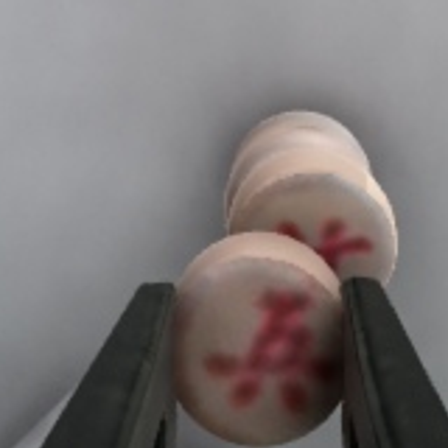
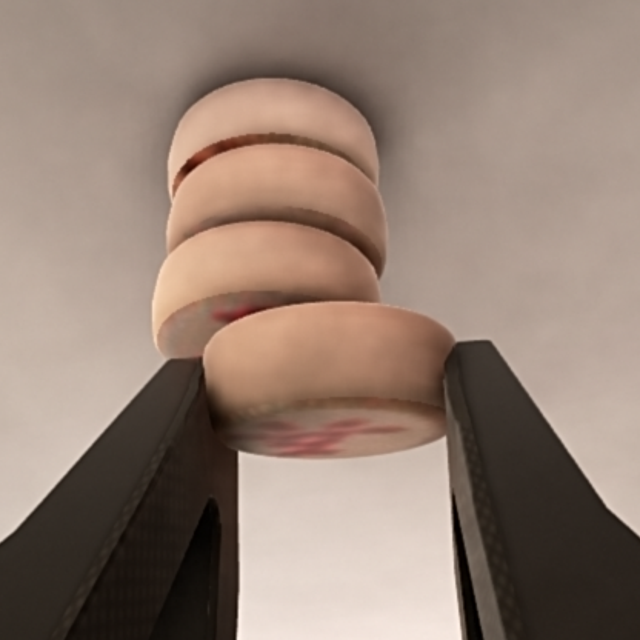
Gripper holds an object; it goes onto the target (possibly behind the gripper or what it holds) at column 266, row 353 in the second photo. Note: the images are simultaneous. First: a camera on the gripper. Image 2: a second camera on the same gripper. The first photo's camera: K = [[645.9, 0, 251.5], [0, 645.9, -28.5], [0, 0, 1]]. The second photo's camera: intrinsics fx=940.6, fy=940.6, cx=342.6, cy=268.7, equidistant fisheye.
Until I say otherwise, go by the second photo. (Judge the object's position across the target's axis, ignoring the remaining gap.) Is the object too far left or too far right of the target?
right

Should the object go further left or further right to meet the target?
left

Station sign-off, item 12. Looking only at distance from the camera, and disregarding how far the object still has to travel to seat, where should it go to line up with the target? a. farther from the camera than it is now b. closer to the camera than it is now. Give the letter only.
a

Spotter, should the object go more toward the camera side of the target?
No

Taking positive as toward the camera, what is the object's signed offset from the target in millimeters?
+9.2 mm

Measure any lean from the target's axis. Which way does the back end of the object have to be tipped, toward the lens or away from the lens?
Toward the lens

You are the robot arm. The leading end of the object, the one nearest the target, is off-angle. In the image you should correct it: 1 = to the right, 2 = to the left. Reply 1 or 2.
1

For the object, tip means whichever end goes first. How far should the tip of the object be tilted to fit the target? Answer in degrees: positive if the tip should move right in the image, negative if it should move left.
+2°
